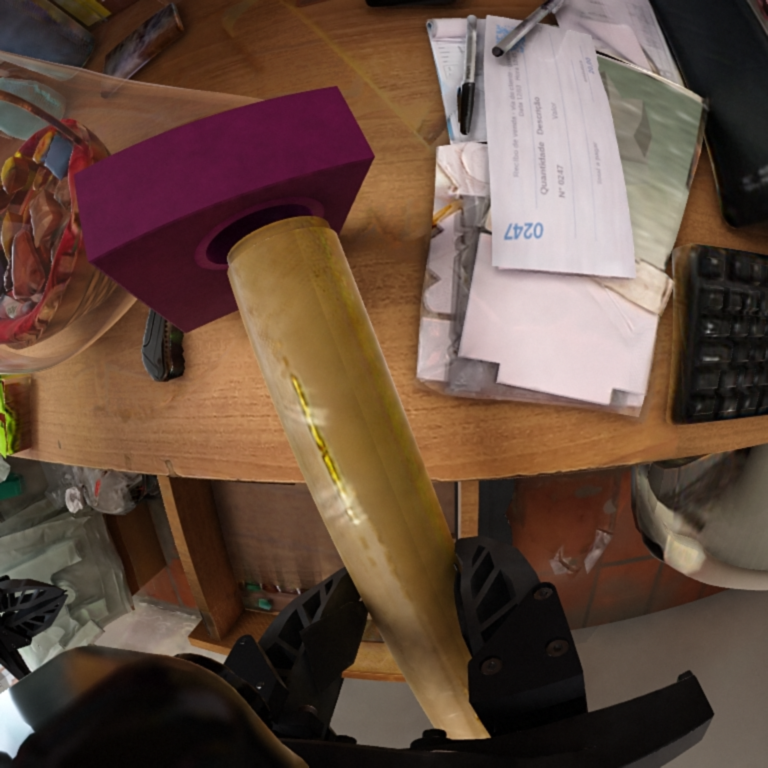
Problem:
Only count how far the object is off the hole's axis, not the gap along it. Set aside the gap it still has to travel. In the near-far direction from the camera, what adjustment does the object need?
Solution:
Move it farther from the camera.
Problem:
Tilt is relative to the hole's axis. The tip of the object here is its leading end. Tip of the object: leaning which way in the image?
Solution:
Right
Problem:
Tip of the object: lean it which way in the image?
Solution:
Left
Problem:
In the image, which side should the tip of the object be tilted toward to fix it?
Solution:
Left
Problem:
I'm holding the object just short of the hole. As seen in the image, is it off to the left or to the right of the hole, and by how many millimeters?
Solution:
To the right, 5 mm
